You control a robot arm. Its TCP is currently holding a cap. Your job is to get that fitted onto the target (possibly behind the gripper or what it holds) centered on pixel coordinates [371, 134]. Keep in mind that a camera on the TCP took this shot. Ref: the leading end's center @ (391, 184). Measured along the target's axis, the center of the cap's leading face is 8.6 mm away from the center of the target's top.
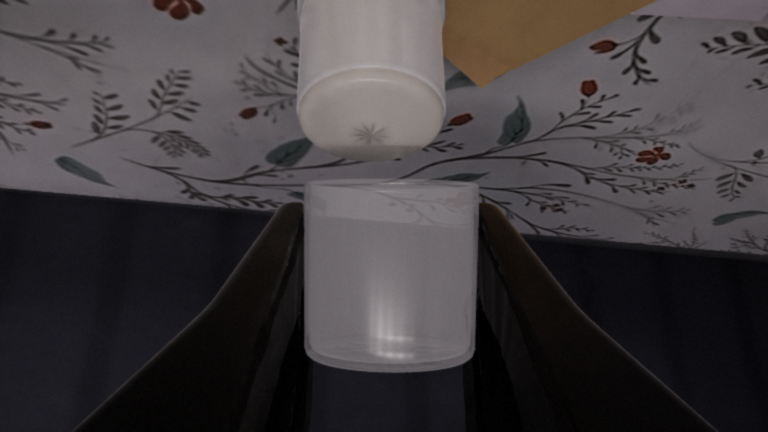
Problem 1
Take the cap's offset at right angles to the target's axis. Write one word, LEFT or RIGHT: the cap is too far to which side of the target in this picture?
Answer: RIGHT
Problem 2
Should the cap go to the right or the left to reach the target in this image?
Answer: The left
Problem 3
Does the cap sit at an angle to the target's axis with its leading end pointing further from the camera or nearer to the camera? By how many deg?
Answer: Nearer, 26 deg
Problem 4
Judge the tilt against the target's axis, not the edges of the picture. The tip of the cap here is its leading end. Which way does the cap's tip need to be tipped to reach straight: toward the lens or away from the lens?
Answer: Away from the lens, by 26°.
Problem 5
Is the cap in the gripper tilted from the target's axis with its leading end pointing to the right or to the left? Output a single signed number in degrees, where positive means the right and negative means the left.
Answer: 1
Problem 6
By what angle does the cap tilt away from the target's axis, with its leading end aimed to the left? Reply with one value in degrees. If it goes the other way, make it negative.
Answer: -1
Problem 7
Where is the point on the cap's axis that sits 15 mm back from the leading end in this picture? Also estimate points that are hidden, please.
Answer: (390, 285)
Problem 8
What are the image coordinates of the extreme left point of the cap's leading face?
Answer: (304, 183)
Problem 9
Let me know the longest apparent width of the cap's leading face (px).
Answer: 175 px
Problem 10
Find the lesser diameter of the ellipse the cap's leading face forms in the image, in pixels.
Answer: 10 px
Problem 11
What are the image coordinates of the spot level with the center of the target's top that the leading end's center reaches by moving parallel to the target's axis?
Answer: (390, 135)
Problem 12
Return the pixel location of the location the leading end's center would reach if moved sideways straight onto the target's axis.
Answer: (371, 183)
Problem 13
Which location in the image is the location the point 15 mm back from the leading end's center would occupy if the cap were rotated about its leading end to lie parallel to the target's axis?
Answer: (393, 278)
